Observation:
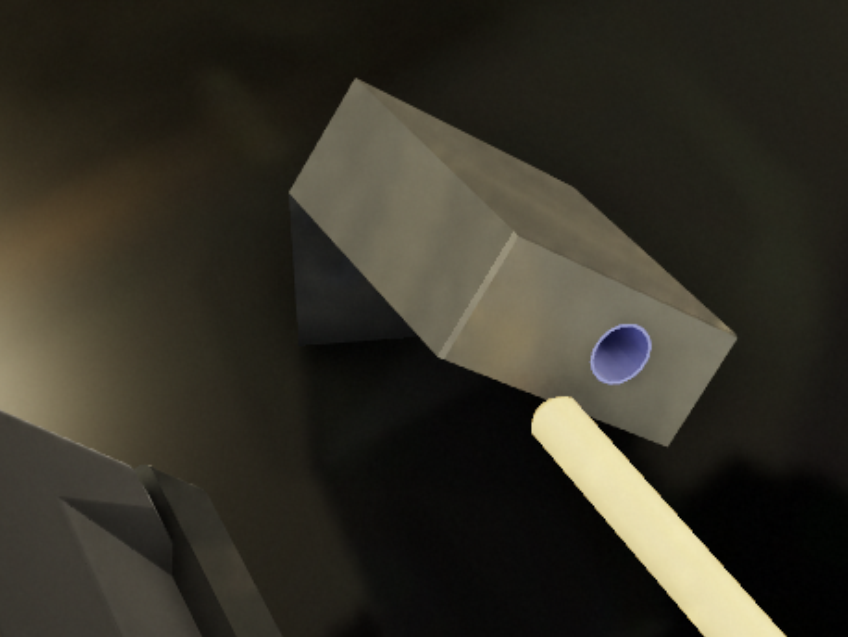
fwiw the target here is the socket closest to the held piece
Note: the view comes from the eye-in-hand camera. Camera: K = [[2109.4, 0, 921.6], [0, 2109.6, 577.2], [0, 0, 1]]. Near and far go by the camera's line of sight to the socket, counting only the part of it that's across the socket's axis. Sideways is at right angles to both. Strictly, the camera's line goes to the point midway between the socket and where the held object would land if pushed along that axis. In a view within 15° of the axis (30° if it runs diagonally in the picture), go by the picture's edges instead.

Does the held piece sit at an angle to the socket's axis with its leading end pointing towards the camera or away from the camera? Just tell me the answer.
Towards
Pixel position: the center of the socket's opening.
(621, 354)
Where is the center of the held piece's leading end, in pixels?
(547, 410)
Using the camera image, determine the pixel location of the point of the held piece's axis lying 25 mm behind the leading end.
(697, 582)
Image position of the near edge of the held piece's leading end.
(537, 401)
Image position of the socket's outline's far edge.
(637, 371)
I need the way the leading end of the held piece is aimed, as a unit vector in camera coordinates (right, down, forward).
[-0.64, -0.69, 0.34]
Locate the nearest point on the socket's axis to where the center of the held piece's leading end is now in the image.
(634, 367)
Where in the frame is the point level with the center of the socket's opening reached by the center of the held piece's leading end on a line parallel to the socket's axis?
(534, 396)
